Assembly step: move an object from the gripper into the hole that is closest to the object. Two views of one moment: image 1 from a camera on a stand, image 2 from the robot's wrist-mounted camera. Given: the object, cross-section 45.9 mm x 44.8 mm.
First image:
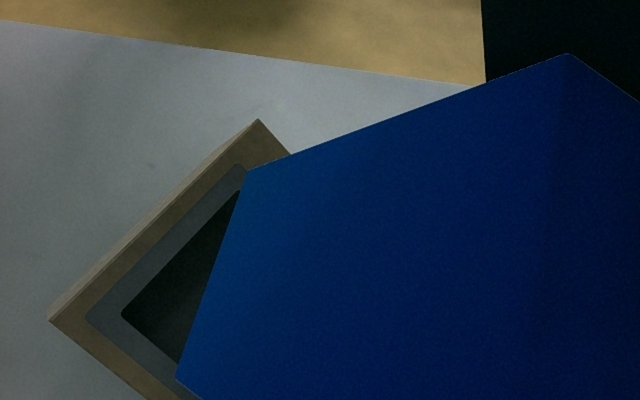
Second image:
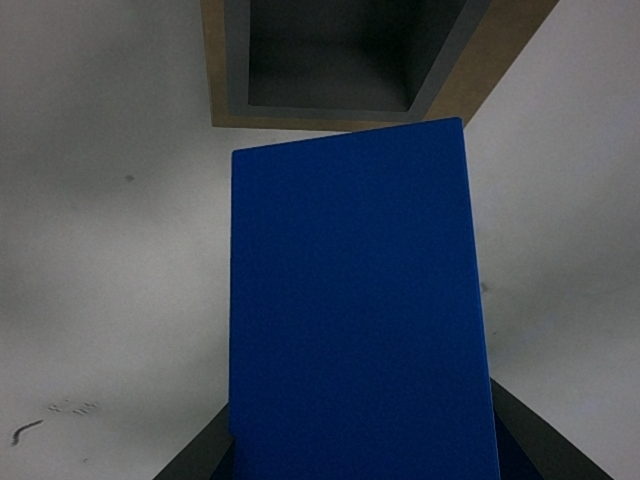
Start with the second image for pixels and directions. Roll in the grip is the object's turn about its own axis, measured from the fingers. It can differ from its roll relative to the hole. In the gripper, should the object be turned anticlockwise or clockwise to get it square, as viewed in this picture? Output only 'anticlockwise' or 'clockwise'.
clockwise

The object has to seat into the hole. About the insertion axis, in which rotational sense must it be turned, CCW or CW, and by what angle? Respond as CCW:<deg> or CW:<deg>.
CW:23

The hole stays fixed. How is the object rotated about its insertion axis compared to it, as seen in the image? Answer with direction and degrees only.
counterclockwise 23 degrees

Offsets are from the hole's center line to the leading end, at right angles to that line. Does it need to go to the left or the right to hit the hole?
left

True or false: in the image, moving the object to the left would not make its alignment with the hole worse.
True

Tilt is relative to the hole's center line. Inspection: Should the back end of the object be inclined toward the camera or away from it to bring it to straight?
The back end should be inclined 3° toward the camera.

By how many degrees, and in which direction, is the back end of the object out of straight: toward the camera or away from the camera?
3°, away from the camera
